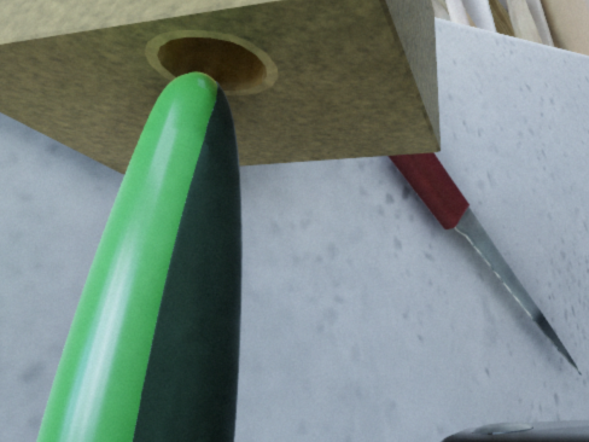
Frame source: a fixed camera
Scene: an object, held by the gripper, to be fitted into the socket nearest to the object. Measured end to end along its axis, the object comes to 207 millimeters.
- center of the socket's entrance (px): [213, 66]
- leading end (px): [198, 75]
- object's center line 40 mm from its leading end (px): [151, 382]
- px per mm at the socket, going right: 6.9
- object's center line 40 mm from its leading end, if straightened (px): [139, 382]
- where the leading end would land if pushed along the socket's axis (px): [200, 64]
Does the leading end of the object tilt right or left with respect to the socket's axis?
left
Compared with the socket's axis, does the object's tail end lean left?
no
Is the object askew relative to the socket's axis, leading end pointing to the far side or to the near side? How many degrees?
near side, 1 deg
